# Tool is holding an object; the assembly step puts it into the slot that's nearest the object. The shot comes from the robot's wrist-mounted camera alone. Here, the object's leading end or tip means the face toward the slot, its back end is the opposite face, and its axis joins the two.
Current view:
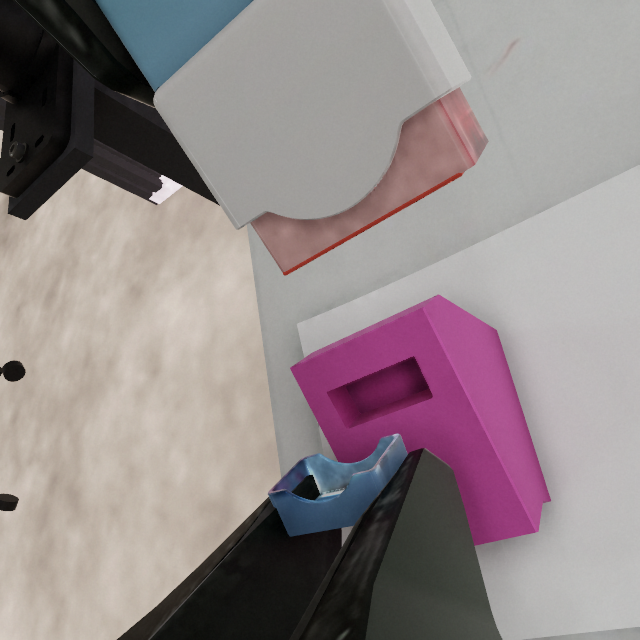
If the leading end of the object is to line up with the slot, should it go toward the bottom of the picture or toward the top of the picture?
Up
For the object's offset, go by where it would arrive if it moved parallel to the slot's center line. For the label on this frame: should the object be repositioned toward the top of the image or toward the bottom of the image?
Top
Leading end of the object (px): (358, 466)
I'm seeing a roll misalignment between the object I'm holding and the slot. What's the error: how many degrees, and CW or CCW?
4.5° CW
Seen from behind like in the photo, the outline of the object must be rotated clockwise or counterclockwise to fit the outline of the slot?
counterclockwise
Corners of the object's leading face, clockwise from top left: (302, 457), (401, 431), (420, 475), (319, 496)
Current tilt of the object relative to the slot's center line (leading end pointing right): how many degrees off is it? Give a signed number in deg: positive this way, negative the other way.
+0.1
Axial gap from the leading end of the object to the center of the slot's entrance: 21.4 mm
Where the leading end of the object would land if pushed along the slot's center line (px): (391, 423)
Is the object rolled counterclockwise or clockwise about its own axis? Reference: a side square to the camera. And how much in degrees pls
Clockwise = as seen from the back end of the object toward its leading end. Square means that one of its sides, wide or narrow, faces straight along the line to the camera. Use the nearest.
Clockwise, 32.7°
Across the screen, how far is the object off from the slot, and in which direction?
3.4 mm to the right
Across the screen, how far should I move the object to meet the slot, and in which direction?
3.4 mm to the left
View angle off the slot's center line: 29.0°
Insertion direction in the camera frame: [0.42, -0.24, 0.88]
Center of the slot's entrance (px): (378, 394)
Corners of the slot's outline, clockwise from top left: (326, 392), (414, 355), (435, 397), (345, 429)
